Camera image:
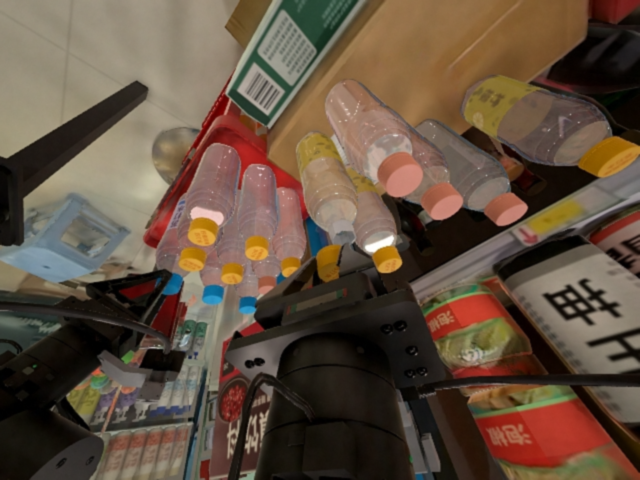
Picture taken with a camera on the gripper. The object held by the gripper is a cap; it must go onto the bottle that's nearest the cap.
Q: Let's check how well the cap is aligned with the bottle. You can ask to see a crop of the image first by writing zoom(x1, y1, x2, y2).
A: zoom(260, 200, 360, 300)
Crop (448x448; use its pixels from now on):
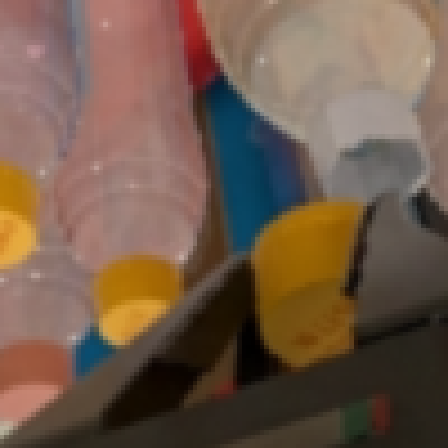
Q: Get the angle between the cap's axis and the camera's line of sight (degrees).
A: 50
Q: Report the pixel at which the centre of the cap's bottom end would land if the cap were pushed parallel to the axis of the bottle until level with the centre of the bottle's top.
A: (310, 181)
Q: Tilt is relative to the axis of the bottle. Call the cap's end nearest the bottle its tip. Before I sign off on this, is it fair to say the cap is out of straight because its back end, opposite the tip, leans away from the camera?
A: No
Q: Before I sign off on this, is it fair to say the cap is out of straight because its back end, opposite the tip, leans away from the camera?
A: No
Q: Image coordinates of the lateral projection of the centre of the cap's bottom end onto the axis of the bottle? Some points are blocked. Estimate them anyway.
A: (398, 246)
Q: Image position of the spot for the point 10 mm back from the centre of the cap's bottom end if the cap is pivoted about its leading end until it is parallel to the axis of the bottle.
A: (339, 293)
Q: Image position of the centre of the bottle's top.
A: (375, 175)
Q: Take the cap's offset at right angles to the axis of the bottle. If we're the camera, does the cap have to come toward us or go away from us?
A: away from us
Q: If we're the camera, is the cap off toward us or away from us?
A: toward us
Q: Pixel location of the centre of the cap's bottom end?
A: (329, 254)
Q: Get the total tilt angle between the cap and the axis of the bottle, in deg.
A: 6
